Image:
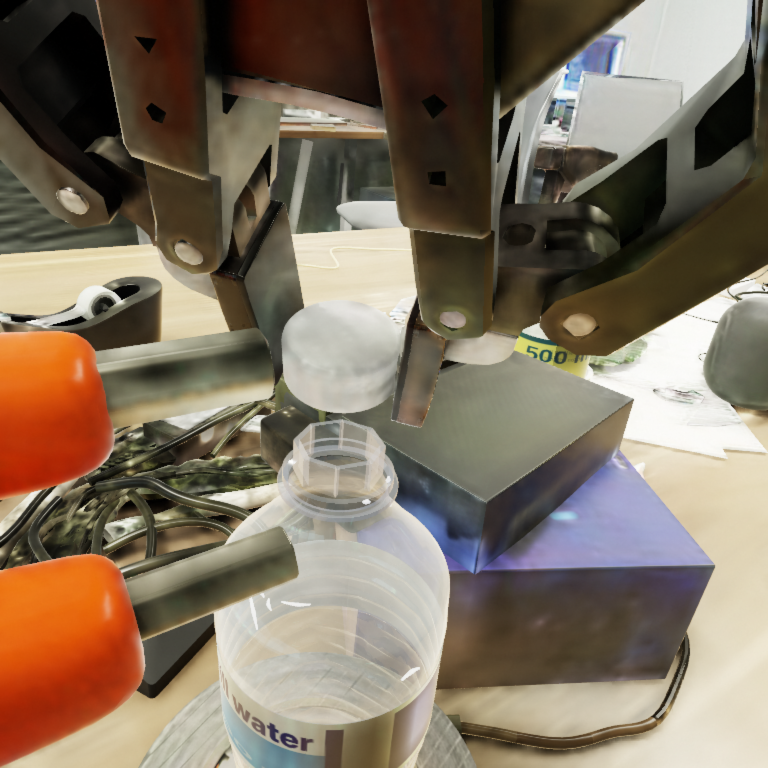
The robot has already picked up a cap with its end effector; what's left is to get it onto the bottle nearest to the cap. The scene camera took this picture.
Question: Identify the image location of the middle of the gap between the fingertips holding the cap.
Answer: [344, 371]
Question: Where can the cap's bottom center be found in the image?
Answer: [341, 370]
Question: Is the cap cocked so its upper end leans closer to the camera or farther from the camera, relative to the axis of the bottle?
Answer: Closer
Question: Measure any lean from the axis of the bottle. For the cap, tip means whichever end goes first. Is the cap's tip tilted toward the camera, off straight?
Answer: No.
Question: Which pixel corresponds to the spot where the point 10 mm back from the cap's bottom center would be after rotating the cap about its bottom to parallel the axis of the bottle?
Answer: [344, 330]
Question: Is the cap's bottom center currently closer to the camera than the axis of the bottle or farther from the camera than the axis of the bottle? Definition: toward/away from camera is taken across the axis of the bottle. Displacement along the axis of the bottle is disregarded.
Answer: Farther
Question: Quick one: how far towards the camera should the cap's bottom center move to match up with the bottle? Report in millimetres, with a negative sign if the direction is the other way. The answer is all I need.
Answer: 2.8
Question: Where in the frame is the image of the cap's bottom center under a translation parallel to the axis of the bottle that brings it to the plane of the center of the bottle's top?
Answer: [337, 436]
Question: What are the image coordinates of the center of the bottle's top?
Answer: [340, 443]
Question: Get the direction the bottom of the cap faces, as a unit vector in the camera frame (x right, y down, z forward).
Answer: [-0.11, 0.72, 0.68]
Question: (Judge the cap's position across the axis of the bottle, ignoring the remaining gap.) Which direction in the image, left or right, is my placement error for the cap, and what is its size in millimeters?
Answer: Left, 0.7 mm
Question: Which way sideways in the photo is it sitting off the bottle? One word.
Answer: left
